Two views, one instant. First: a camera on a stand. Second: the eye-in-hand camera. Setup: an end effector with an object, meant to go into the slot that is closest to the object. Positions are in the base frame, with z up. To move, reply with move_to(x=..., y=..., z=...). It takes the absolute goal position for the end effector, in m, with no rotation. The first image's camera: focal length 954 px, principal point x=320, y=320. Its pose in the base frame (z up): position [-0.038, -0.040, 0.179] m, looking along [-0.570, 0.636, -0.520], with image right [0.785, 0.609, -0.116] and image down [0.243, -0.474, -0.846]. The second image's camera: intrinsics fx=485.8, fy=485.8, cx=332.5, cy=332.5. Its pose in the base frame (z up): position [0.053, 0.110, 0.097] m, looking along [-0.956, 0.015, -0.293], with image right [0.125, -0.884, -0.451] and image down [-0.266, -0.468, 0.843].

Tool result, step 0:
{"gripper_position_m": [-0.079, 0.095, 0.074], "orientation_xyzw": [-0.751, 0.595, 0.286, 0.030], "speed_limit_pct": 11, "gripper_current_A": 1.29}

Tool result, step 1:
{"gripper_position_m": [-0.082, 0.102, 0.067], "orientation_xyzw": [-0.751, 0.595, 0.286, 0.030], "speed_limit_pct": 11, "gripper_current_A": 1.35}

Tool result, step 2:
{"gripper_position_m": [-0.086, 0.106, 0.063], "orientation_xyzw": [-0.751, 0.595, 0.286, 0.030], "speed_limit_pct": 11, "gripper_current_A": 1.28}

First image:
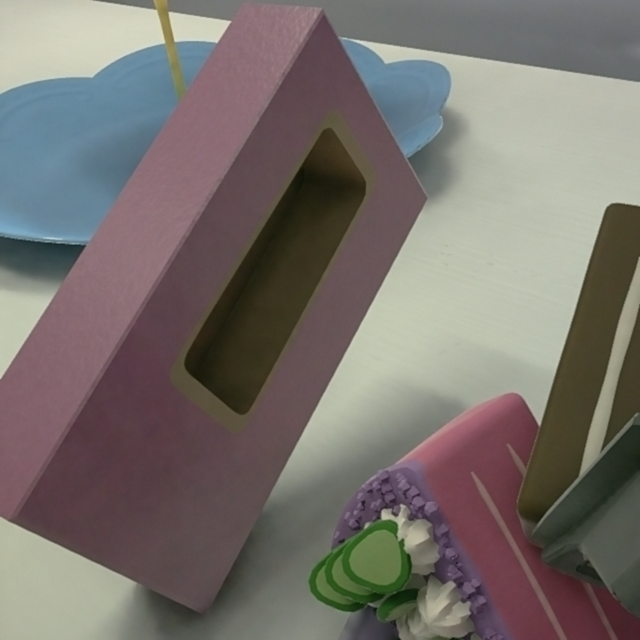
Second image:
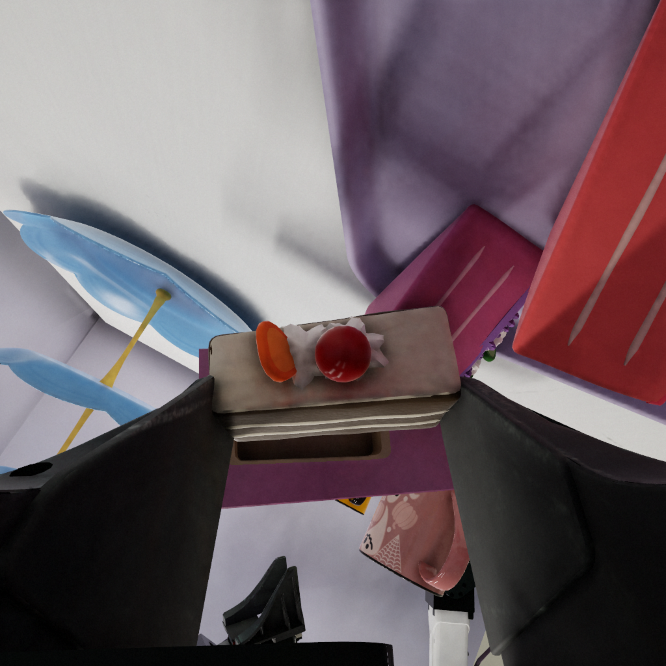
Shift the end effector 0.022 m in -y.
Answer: move_to(x=-0.086, y=0.084, z=0.063)
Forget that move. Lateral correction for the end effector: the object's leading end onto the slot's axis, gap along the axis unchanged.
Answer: move_to(x=-0.086, y=0.106, z=0.068)
